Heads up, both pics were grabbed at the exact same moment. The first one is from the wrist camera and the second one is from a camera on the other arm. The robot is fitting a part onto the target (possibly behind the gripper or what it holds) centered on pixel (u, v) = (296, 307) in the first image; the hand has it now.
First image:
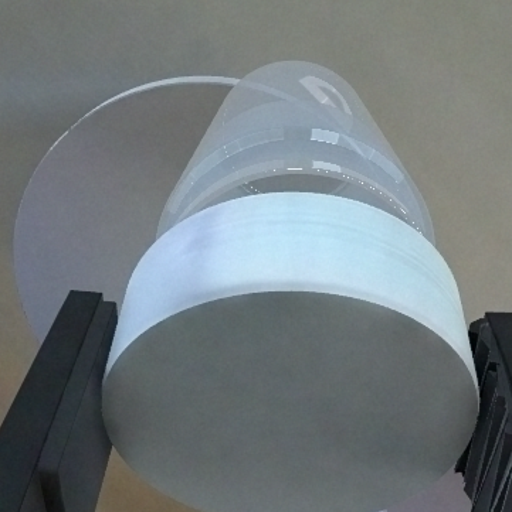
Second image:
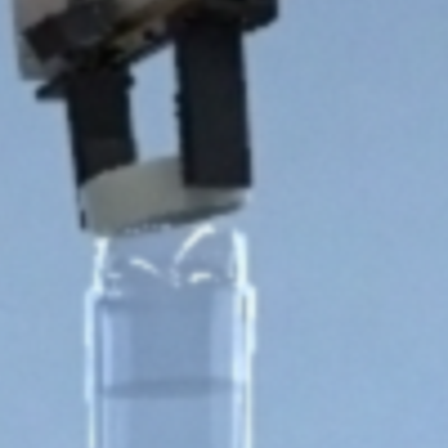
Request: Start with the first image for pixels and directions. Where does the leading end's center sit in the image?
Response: (292, 331)
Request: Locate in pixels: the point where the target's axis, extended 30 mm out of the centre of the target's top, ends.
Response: (299, 381)
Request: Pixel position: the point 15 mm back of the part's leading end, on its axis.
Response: (291, 385)
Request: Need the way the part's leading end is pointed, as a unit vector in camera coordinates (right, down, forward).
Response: [0.04, -0.52, 0.86]
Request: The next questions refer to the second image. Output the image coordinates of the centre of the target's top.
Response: (171, 243)
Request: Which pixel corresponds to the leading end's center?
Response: (171, 221)
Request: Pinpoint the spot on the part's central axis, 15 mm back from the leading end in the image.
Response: (163, 192)
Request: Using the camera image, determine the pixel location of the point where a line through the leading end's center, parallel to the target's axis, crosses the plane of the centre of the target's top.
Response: (170, 243)
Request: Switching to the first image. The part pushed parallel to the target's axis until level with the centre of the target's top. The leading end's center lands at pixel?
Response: (291, 305)
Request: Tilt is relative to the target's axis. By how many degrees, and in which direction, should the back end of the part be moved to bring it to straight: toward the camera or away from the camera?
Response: 15°, toward the camera
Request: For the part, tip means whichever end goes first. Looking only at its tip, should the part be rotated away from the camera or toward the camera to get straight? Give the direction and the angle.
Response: Away from the camera, 15°
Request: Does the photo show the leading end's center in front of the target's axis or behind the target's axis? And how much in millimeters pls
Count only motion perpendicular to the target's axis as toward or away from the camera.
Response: 0.5 mm in front
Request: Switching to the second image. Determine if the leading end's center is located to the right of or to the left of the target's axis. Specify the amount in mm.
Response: 0.4 mm left
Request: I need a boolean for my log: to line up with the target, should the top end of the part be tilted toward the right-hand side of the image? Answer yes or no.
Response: yes
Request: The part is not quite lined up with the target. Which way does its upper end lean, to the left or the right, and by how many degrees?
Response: To the left, 13°
